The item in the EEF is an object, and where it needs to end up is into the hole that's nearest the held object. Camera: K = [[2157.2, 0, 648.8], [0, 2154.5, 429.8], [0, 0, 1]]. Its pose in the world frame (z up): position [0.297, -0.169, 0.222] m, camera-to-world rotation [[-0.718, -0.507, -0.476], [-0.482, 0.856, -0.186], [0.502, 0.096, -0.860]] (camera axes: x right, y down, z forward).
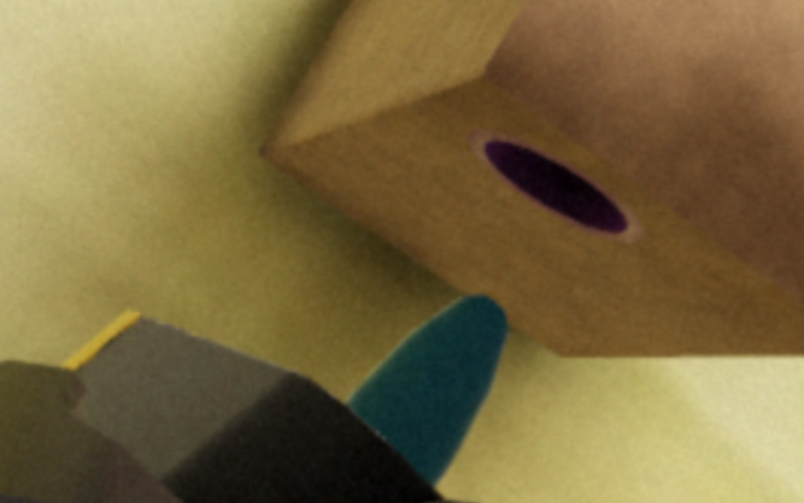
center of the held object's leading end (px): (490, 307)
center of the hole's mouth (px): (555, 187)
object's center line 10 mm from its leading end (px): (423, 398)
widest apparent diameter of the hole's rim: 165 px
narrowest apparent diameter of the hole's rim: 43 px
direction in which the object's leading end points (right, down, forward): [0.52, -0.77, 0.38]
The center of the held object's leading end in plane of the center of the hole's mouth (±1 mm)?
no
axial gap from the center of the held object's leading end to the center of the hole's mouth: 11.8 mm
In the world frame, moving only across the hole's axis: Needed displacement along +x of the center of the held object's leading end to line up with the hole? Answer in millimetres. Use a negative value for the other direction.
0.3
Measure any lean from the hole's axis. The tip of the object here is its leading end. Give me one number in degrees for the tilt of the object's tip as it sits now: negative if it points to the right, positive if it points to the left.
-5°
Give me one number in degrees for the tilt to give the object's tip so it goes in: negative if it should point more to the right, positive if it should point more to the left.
+5°
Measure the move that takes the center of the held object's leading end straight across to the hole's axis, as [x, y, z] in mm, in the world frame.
[0.3, 0.0, -0.2]
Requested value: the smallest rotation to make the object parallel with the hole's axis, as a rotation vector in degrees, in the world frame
[-8, 0, 10]
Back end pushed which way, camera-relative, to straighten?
Away from the camera.
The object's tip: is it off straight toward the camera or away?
Away, by 12°.
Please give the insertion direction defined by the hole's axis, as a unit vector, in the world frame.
[0.00, -1.00, 0.00]
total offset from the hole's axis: 0.4 mm
